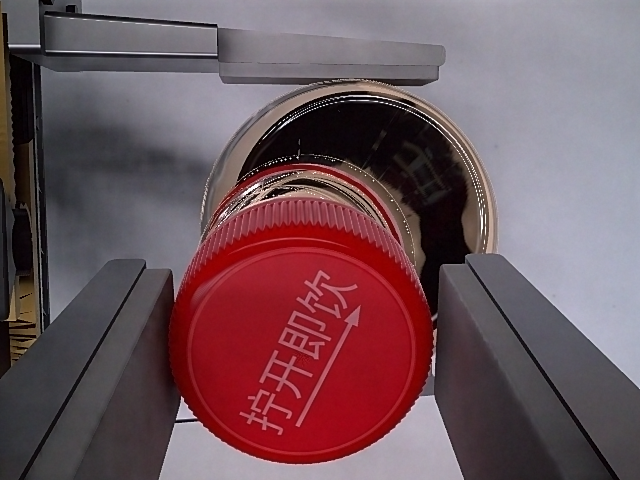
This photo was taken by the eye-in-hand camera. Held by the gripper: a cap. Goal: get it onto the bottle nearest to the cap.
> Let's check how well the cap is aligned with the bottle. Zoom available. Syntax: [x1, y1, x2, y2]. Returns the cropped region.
[100, 100, 470, 470]
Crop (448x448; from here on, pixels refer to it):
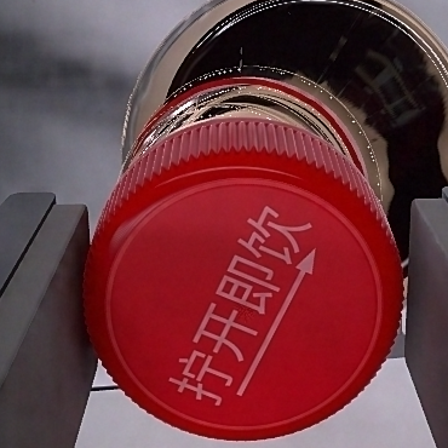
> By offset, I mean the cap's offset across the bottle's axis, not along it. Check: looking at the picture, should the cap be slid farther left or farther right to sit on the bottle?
Farther left
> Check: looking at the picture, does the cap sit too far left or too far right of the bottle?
Too far right
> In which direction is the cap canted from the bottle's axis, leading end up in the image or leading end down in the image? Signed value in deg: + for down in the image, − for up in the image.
-11
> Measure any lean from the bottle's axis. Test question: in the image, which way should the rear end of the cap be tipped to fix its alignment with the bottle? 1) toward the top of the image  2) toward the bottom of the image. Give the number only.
1
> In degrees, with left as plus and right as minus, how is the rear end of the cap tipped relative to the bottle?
-12°
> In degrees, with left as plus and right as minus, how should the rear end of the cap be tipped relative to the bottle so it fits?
+12°
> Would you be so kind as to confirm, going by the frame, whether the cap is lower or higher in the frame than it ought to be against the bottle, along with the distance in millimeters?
Lower, 3 mm
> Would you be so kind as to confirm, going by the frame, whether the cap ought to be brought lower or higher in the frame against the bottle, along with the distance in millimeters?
Higher, 3 mm
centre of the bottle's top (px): [221, 219]
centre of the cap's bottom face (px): [242, 255]
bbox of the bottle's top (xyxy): [111, 104, 338, 331]
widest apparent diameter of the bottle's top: 232 px
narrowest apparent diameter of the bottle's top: 222 px
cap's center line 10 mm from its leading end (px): [244, 297]
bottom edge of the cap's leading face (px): [242, 383]
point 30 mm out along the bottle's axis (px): [133, 287]
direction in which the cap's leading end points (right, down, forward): [-0.04, -0.30, 0.95]
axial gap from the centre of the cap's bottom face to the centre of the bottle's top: 4 mm
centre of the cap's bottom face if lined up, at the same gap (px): [211, 226]
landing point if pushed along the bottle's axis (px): [251, 246]
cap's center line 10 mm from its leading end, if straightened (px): [221, 278]
